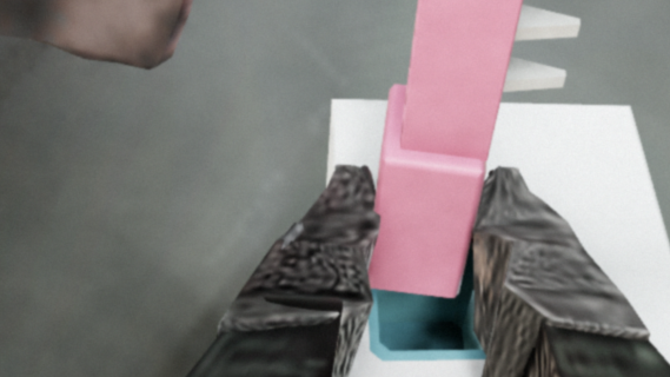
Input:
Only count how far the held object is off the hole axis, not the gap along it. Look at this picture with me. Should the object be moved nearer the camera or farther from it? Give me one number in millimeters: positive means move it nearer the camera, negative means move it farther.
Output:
+2.6 mm

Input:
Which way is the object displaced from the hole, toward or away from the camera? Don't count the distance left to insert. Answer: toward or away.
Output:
away

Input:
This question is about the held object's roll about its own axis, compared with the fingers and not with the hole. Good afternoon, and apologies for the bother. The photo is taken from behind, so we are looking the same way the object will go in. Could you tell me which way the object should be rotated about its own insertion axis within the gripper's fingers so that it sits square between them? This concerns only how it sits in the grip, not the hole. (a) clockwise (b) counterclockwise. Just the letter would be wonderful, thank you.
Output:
b

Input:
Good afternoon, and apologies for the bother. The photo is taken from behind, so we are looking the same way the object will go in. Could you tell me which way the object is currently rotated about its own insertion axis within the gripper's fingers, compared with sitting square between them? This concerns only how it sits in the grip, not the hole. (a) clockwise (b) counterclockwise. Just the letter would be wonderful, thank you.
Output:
a

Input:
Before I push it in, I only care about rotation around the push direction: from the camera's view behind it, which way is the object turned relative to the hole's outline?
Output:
Clockwise

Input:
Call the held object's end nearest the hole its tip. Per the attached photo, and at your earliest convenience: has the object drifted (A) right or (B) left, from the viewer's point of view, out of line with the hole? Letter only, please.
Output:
B

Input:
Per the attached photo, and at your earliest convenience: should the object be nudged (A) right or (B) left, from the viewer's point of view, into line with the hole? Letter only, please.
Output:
A

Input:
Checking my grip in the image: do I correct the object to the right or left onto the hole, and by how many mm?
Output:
Right, 3.6 mm

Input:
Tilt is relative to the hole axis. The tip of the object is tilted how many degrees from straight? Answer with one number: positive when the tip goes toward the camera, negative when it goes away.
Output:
+5°

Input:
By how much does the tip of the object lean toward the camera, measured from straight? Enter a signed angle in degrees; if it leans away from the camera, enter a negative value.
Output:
5°

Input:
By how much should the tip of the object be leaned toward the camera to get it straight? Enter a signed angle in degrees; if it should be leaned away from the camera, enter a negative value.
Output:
-5°
